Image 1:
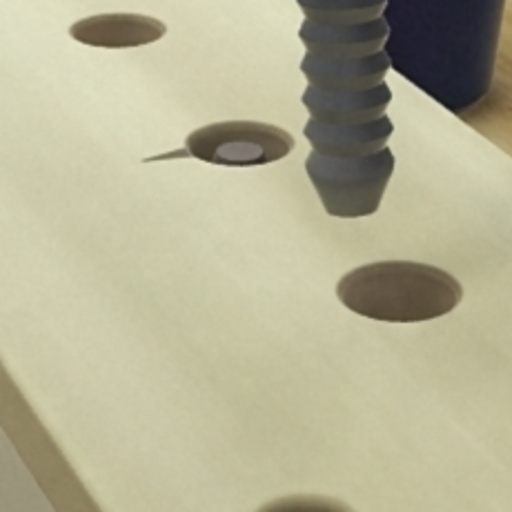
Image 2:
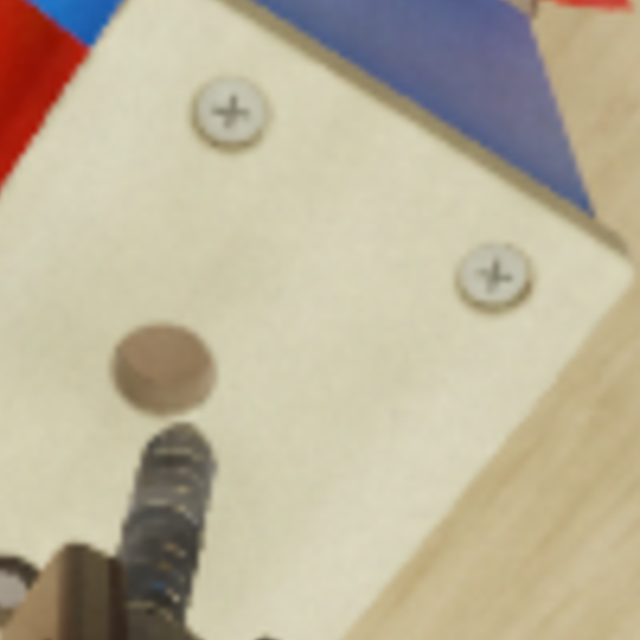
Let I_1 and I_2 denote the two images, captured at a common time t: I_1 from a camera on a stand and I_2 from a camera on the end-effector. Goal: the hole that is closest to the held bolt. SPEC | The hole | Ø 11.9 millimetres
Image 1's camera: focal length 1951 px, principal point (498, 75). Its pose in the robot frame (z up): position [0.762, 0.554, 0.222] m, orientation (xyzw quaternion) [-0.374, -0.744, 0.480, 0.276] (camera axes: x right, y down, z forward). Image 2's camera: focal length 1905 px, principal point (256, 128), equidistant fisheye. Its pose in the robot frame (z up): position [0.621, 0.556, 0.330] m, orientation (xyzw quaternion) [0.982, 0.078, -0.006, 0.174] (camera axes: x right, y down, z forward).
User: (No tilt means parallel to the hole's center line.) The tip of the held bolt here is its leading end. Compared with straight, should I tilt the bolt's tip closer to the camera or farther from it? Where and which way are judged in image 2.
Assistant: Farther from the camera.
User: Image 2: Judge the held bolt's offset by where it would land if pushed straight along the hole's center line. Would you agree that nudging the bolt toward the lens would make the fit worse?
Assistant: No
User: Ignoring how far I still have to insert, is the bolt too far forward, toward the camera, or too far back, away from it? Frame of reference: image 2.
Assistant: It's too far back.
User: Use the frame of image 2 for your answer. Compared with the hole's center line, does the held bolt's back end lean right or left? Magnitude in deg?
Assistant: 2.5° left
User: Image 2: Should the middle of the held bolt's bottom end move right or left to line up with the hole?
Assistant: Left
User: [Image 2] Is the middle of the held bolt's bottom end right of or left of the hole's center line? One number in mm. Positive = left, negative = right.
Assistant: -4
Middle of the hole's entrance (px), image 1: (399, 290)
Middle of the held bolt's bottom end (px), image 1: (352, 207)
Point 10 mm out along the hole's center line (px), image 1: (402, 204)
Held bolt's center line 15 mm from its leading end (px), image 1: (345, 66)
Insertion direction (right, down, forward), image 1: [-0.05, 0.92, 0.39]
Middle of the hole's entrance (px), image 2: (163, 371)
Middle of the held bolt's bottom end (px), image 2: (183, 440)
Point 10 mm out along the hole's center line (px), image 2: (156, 410)
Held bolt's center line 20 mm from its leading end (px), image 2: (159, 545)
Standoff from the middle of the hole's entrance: 10 mm
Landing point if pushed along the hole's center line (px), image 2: (189, 402)
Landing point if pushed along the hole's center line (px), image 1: (349, 292)
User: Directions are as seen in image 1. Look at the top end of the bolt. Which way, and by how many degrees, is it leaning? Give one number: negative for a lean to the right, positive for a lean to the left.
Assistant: +3.9°
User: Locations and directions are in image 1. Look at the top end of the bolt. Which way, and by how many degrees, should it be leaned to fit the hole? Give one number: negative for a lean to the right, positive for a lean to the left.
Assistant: -3.9°
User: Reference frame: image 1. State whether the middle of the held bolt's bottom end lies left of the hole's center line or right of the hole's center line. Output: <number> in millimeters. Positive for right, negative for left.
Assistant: -5
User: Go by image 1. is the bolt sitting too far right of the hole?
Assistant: no
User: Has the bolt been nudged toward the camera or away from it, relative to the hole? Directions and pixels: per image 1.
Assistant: Toward it
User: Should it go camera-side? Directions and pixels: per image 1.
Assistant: No.
